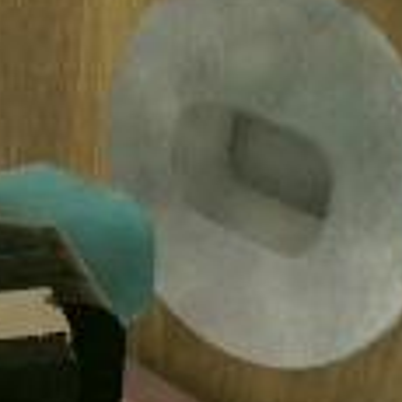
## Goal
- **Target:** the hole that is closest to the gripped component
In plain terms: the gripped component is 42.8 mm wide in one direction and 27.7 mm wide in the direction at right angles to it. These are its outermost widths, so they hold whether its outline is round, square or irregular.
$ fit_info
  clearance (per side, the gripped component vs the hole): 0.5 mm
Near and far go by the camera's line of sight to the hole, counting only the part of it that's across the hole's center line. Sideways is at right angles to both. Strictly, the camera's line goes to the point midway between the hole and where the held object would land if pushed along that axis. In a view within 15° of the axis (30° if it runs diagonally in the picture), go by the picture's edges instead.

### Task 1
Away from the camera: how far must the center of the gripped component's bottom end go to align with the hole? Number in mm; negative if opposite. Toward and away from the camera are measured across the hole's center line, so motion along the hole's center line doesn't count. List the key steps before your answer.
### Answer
Leading end at (138, 218), hole at (245, 176)
Gap along the axis ≈ 14.6 mm
Pushed straight in, it lands at (180, 202)
Its miss has a component of 70.1 px away from the camera
Scale that way ≈ 3.2 px/mm
Offset = 70.1 / 3.2 = 21.9 mm
Final answer: -21.9

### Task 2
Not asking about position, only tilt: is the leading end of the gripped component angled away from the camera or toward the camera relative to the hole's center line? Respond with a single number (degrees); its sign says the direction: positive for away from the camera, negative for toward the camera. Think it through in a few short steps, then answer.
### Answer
If it were straight, the gripped component would be seen about 48° from end-on
It's seen about 49° from end-on
Its back end leans 49 - 48 = 1° away from the camera, so its leading end points toward the camera
Final answer: -1

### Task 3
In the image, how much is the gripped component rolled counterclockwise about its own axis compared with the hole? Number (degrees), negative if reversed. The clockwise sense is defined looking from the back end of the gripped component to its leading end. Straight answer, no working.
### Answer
6
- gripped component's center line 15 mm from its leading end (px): (88, 236)
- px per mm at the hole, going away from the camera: 3.5
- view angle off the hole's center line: 40°
